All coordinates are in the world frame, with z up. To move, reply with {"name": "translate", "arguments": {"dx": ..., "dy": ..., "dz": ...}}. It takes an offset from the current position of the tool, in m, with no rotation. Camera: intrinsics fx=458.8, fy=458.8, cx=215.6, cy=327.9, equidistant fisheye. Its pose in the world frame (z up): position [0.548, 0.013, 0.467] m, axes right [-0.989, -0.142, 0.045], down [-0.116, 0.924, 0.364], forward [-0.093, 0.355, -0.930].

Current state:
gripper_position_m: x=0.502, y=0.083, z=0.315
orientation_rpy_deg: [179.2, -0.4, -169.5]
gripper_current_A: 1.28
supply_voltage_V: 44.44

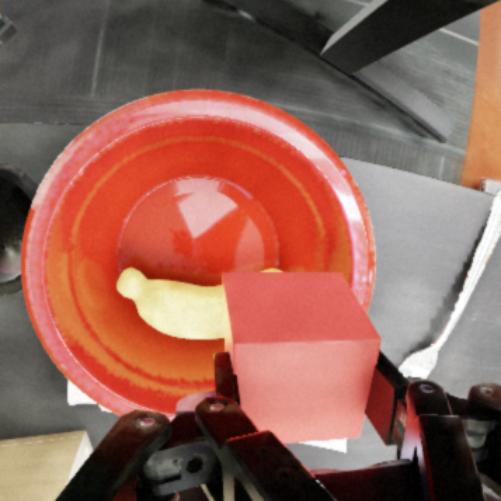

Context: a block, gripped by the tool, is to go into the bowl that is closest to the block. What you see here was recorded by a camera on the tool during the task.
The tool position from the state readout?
x=0.502, y=0.083, z=0.315
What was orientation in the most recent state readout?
[179.2, -0.4, -169.5]
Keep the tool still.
{"name": "translate", "arguments": {"dx": 0.000, "dy": 0.000, "dz": 0.000}}
